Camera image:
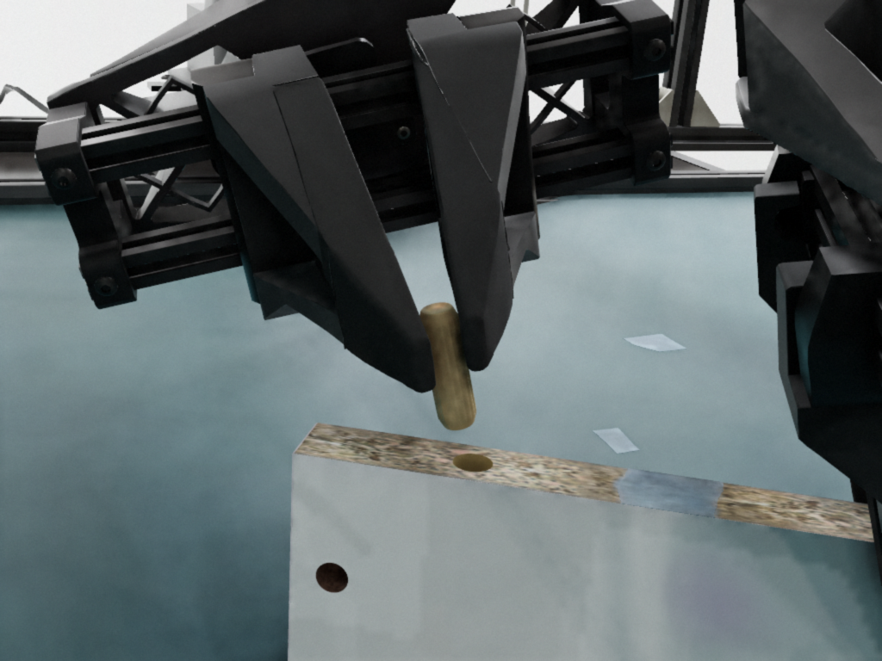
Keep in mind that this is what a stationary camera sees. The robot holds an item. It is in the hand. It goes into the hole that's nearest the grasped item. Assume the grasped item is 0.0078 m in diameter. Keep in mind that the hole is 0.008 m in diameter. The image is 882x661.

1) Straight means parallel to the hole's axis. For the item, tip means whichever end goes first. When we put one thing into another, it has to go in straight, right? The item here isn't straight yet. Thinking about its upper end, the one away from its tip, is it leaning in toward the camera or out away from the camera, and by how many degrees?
In toward the camera, 3 degrees.
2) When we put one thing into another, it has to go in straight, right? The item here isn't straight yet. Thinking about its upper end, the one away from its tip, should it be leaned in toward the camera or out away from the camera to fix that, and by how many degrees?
Out away from the camera, 3 degrees.
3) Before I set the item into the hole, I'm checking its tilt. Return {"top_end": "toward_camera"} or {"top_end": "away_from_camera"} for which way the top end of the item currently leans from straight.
{"top_end": "toward_camera"}
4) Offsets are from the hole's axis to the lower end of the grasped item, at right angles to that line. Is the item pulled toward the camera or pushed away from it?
pushed
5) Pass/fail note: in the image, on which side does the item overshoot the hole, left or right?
Left
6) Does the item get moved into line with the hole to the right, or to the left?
right
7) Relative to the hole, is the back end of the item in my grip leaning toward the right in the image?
No
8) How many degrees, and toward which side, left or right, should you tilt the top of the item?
15 degrees, right
